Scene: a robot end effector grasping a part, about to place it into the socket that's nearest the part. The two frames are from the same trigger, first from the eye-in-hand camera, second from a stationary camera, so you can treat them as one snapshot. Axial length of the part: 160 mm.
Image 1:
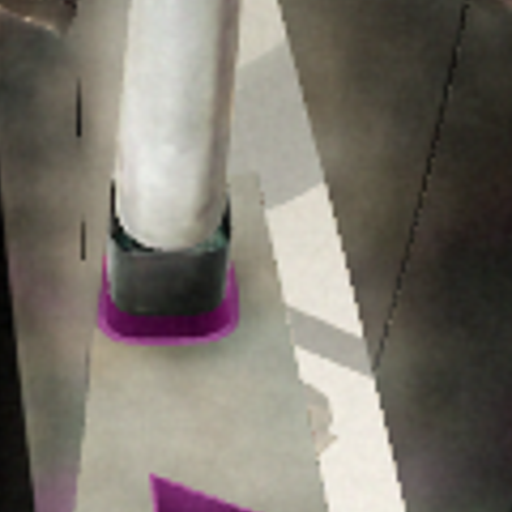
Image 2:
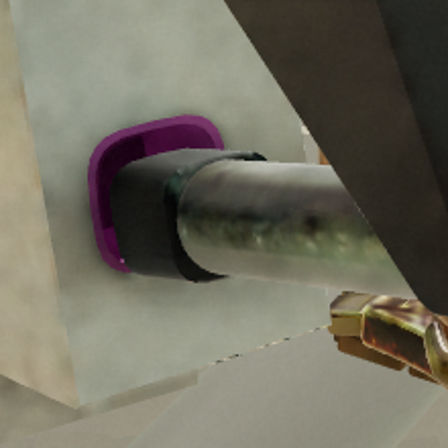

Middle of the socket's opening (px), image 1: (166, 293)
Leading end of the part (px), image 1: (166, 277)
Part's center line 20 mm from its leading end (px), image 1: (171, 178)
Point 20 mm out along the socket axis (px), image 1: (171, 181)
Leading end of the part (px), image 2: (165, 211)
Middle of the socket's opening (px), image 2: (160, 193)
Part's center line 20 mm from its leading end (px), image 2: (252, 219)
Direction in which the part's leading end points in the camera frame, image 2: [-0.47, 0.01, 0.88]
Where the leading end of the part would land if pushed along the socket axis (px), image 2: (161, 210)
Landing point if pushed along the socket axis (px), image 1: (166, 281)
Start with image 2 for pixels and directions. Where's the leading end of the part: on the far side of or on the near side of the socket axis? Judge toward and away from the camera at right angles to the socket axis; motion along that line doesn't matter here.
Far side
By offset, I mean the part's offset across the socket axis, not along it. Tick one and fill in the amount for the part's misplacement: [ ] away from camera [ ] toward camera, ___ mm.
Away from camera, 1 mm
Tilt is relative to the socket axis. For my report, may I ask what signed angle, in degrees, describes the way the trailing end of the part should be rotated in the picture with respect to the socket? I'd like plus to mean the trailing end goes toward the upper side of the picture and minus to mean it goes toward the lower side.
-6°
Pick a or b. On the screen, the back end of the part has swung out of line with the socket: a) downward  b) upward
b
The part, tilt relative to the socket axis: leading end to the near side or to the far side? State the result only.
Far side
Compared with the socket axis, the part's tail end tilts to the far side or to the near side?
Near side
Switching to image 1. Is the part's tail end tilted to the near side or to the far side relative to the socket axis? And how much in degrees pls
6° to the near side
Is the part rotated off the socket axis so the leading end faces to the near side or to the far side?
Far side
